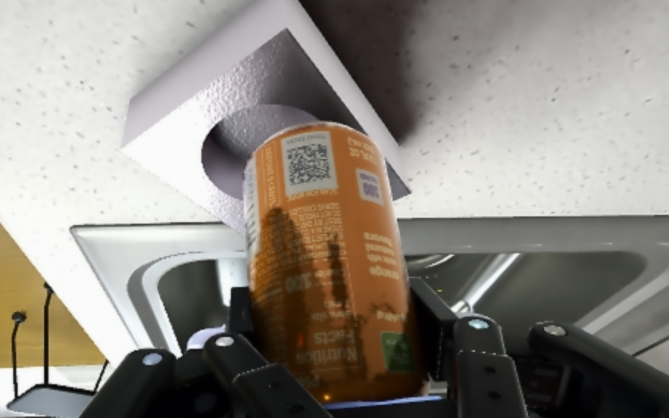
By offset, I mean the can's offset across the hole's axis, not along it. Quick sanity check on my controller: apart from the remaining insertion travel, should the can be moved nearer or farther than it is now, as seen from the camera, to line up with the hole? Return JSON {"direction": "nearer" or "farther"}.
{"direction": "farther"}
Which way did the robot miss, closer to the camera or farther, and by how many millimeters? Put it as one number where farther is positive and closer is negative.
-12.1 mm
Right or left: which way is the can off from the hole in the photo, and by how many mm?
Right, 18.1 mm
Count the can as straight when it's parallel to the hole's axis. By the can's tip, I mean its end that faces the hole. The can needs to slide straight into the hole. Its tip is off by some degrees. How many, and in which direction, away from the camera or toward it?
9.4 degrees, toward the camera.
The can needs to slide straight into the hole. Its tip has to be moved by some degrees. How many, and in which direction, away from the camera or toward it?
9.4 degrees, away from the camera.
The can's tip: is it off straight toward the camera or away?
Toward, by 9.4°.
